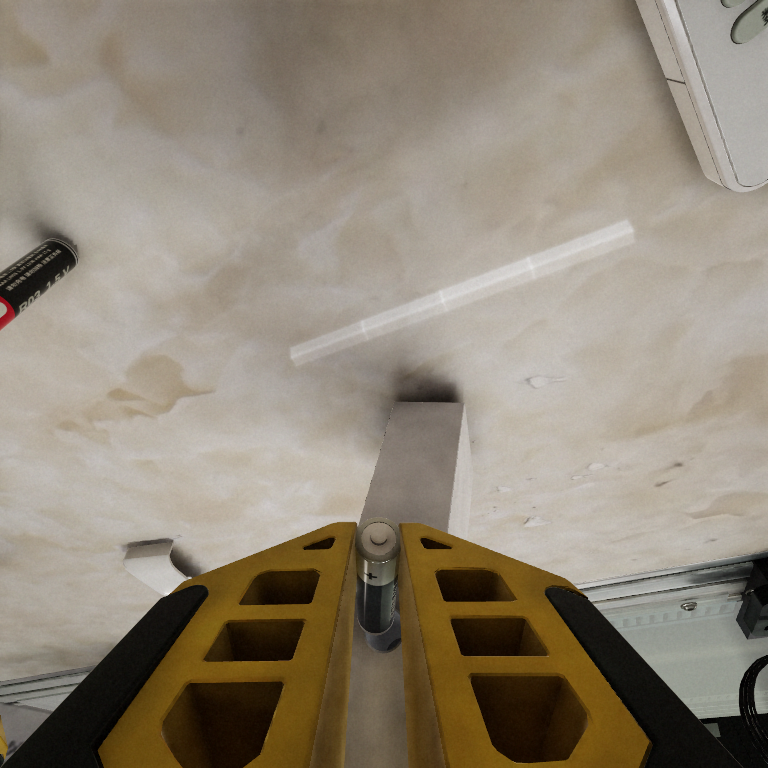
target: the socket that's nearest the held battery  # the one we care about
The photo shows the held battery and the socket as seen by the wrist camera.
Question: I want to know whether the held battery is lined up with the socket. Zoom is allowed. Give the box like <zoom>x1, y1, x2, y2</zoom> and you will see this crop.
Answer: <zoom>280, 550, 440, 710</zoom>
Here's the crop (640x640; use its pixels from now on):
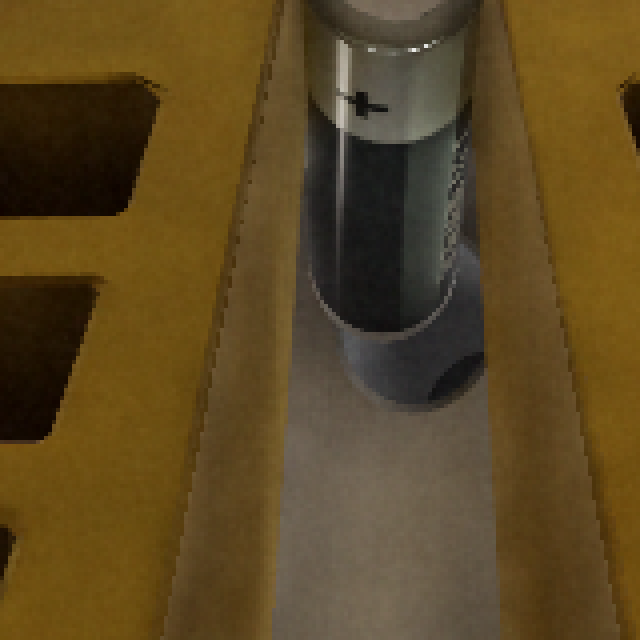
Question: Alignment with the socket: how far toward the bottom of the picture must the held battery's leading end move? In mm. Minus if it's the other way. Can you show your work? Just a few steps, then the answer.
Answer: Leading end at [383, 265], socket at [417, 314]
Gap along the axis ≈ 3.7 mm
Pushed straight in, it lands at [395, 284]
Its miss has a component of 31.9 px toward the top of the picture
Scale that way ≈ 15.89 px/mm
Offset = 31.9 / 15.89 = 2.0 mm
Final answer: 2.0
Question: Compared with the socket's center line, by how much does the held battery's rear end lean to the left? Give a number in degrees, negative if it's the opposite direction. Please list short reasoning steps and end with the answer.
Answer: Leading end at [383, 265]
30 mm back along its center line: [390, 66]
If it were straight, that would be at [263, 75]
The difference has a component of 123.9 px to the right
At about 17.28 px/mm, that's 123.9 / 17.28 = 7.2 mm
Its rear end leans asin(7.2 / 30) = 14° that way, so its leading end points to the left
Final answer: -14
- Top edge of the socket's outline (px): [417, 230]
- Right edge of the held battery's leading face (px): [456, 266]
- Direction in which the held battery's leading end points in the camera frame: [-0.03, 0.75, 0.67]
